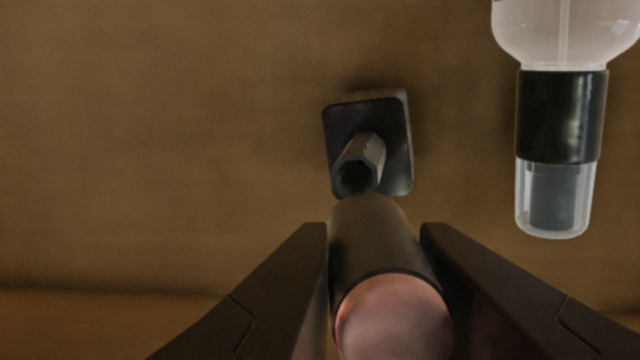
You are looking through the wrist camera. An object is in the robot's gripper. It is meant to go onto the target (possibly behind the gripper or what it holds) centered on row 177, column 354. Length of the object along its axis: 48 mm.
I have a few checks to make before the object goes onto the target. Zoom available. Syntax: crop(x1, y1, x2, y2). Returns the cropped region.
crop(240, 70, 510, 340)
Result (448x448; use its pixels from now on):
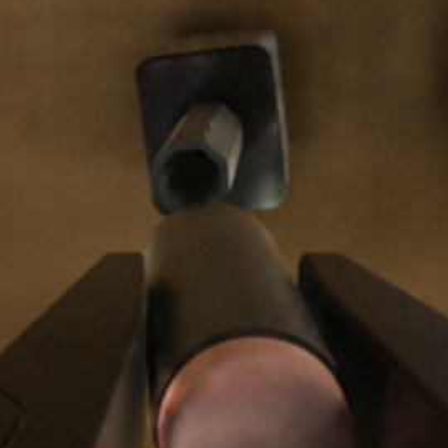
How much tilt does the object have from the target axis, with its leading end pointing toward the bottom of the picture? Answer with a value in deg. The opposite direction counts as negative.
1
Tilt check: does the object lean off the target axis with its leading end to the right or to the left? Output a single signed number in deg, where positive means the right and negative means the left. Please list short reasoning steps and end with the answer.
Leading end at (209, 270)
30 mm back along its center line: (235, 364)
If it were straight, that would be at (184, 368)
The difference has a component of 51.3 px to the right
At about 10.71 px/mm, that's 51.3 / 10.71 = 4.8 mm
Its tail end leans asin(4.8 / 30) = 9° that way, so its leading end points to the left
=> -9
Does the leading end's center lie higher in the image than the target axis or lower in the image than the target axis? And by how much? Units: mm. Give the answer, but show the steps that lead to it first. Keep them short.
Leading end at (209, 270), target at (189, 179)
Gap along the axis ≈ 36.1 mm
Pushed straight on, it lands at (228, 199)
Its miss has a component of 19.0 px toward the bottom of the picture
Scale that way ≈ 6.23 px/mm
Offset = 19.0 / 6.23 = 3.0 mm
=> 3.0 mm lower
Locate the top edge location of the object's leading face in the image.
(210, 202)
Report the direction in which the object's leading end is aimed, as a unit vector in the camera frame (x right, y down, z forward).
[-0.01, -0.21, 0.98]
